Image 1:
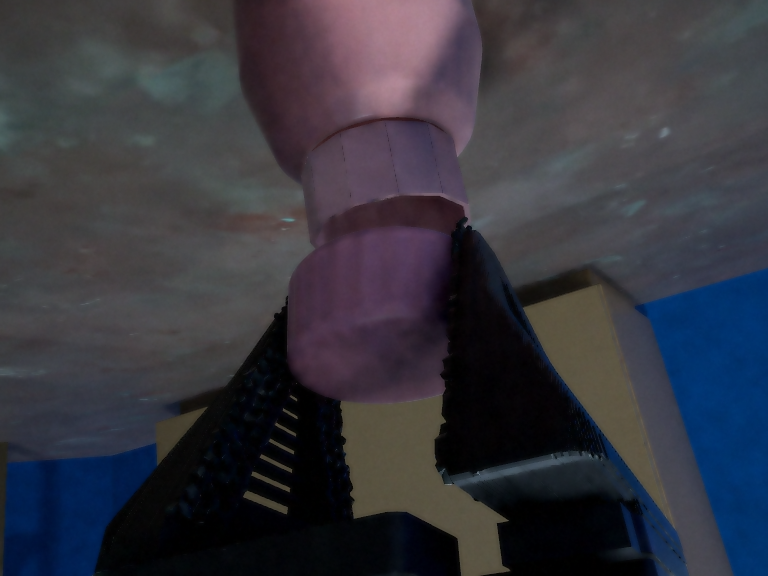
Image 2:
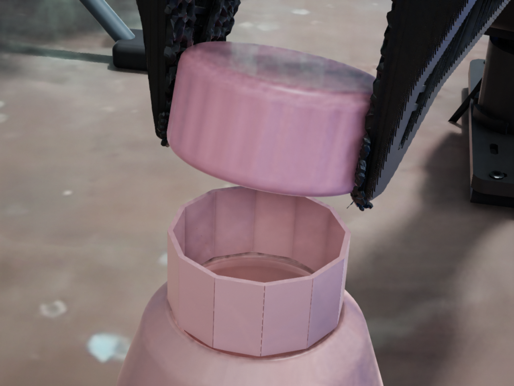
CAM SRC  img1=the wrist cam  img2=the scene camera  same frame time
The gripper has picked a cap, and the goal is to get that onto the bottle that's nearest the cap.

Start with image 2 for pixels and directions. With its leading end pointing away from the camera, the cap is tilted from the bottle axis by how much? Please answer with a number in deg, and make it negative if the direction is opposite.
-13
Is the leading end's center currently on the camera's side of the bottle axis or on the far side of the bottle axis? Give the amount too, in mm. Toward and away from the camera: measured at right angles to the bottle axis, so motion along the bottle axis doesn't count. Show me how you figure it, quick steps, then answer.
Image 2: leading end at (268, 162), bottle at (259, 231)
Image 1: leading end at (386, 282), bottle at (391, 232)
Let g be the gap along the axis, d the offset away from image 2's camera, and s the offset to the right in image 2
s ≈ 1.2 mm
In image 2 it looks 17.7 mm out along the axis: 0.84 g + 0.55 d = 17.7
In image 1 it looks 13.3 mm out along the axis: 0.92 g - 0.28 d - 0.29 s = 13.3
Solving: g = 16.8 mm, d = 6.5 mm
Final answer: 6.5 mm to the far side
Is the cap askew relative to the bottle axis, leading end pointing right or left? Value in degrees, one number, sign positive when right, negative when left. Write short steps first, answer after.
Leading end at (268, 162)
20 mm back along its center line: (283, 87)
If it were straight, that would be at (272, 92)
The difference has a component of 10.8 px right
At about 4.0 px/mm, that's 10.8 / 4.0 = 2.7 mm
Its back end leans asin(2.7 / 20) = 8° that way, so its leading end points left
Final answer: -8
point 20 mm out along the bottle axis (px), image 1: (403, 296)
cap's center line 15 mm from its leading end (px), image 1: (391, 330)
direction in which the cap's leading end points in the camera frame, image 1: [-0.07, -0.84, 0.54]
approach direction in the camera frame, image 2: [-0.04, 0.85, 0.52]
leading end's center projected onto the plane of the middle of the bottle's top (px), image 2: (265, 217)
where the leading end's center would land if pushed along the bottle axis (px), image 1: (376, 227)
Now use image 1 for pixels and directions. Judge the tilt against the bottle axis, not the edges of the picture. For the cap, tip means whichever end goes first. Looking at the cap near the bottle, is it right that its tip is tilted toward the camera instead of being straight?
No
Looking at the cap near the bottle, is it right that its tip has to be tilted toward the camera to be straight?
Yes
